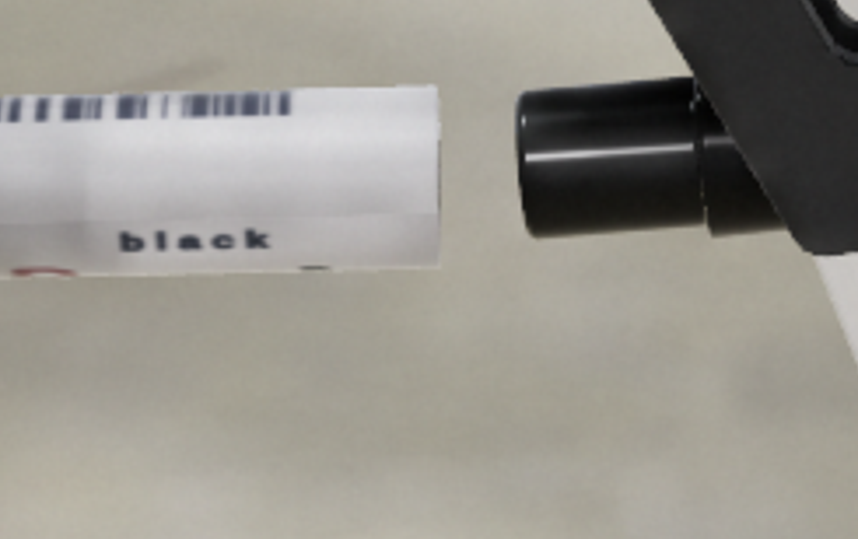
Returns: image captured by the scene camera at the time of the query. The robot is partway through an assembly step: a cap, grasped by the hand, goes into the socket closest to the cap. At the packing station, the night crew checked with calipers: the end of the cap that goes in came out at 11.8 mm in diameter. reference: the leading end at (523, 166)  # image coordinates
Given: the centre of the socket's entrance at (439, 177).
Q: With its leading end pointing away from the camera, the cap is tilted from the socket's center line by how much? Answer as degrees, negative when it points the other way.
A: 5

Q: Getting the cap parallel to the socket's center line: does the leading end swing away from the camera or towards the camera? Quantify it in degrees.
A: towards, 5 degrees
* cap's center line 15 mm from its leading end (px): (715, 149)
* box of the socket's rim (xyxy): [437, 99, 441, 255]
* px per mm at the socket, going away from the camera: 0.1
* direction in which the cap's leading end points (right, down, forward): [-0.98, 0.07, 0.16]
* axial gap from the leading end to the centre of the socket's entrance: 6.5 mm
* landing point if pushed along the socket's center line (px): (439, 168)
